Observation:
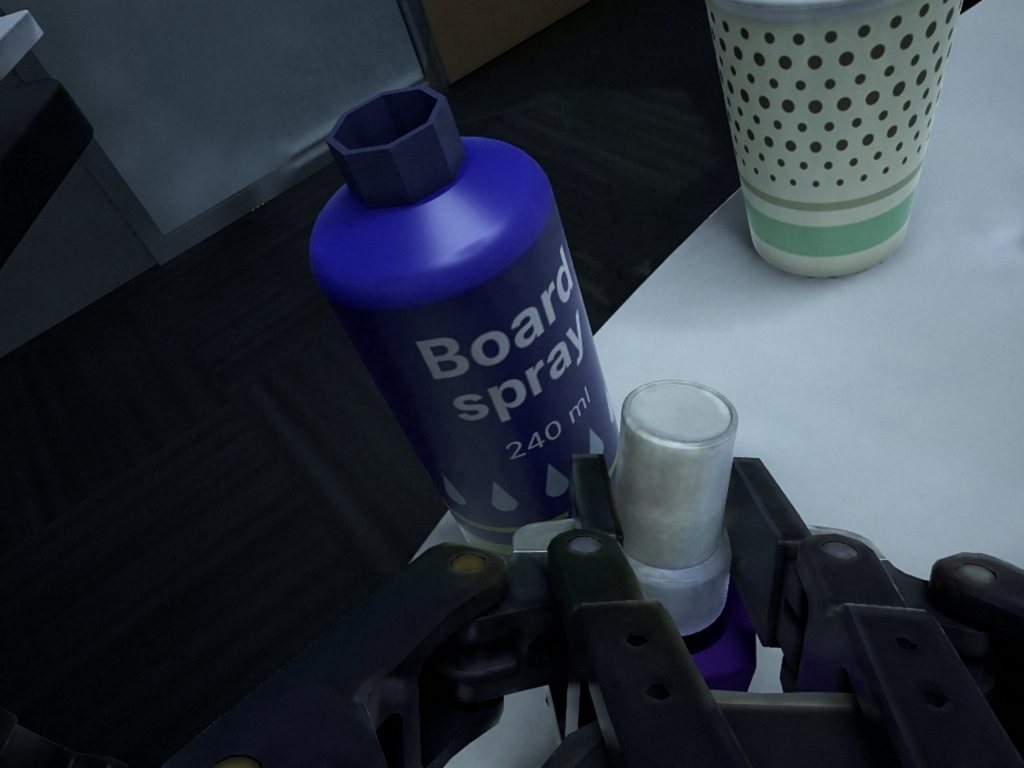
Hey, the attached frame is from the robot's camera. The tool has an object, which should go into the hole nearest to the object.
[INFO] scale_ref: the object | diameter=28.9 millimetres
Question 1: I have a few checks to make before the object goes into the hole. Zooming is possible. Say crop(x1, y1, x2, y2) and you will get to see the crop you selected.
crop(420, 318, 870, 768)
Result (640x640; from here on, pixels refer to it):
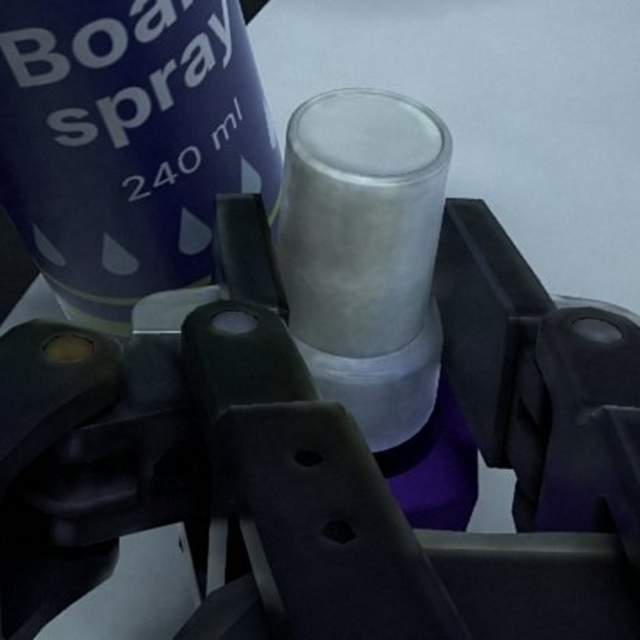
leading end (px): (338, 379)
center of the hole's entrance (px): (340, 397)
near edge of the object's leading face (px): (321, 452)
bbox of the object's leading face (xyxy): [244, 312, 435, 455]
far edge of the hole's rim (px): (356, 327)
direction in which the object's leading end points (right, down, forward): [0.01, 0.83, 0.56]
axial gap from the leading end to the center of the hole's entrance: 2.1 mm
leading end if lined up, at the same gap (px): (343, 387)
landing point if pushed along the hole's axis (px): (336, 388)
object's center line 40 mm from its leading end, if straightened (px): (385, 177)
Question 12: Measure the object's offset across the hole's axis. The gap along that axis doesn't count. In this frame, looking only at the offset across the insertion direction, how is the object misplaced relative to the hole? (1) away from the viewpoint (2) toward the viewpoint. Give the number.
1
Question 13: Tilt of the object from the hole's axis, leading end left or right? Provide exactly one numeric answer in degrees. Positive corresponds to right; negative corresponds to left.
4
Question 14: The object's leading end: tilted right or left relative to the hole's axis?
right
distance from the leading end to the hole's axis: 1.7 mm
